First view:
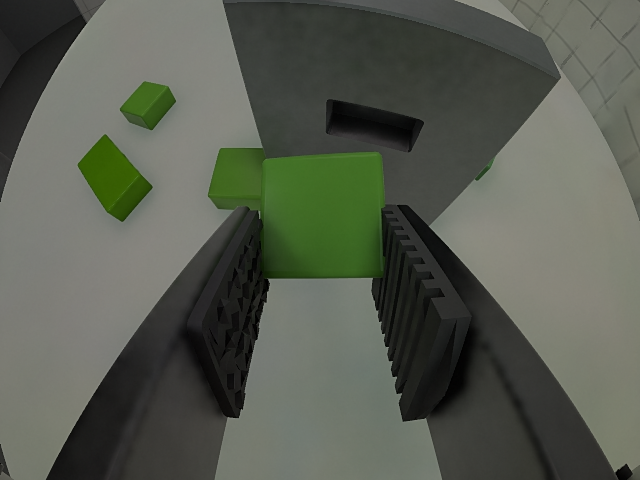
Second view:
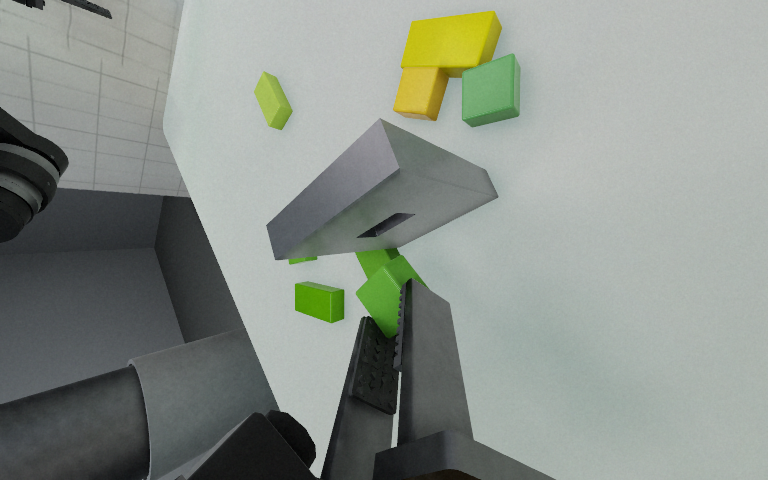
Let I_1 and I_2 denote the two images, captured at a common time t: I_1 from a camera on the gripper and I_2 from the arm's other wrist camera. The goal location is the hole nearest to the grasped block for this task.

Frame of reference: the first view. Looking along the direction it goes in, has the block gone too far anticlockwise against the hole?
Yes

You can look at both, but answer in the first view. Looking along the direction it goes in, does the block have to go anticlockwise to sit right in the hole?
No

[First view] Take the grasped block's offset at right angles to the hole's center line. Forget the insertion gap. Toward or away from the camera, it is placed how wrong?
Too much toward the camera

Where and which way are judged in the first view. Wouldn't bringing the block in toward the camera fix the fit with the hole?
No

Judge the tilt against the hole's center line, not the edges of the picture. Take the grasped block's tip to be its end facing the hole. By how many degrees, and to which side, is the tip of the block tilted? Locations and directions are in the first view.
15° to the left

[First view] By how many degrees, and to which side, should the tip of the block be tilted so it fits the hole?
15° to the right

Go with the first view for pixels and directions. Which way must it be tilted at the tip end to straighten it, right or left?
right

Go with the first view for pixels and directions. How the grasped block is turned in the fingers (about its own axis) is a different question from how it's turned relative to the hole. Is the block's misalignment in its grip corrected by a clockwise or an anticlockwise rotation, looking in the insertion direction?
Clockwise

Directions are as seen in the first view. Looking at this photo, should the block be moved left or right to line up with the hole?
It should be moved right.

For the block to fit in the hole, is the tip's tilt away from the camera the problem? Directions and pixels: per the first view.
No

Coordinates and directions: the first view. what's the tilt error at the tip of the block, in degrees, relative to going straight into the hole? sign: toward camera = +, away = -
+11°

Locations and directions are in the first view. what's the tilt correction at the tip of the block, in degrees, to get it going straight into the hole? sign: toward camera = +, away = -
-11°
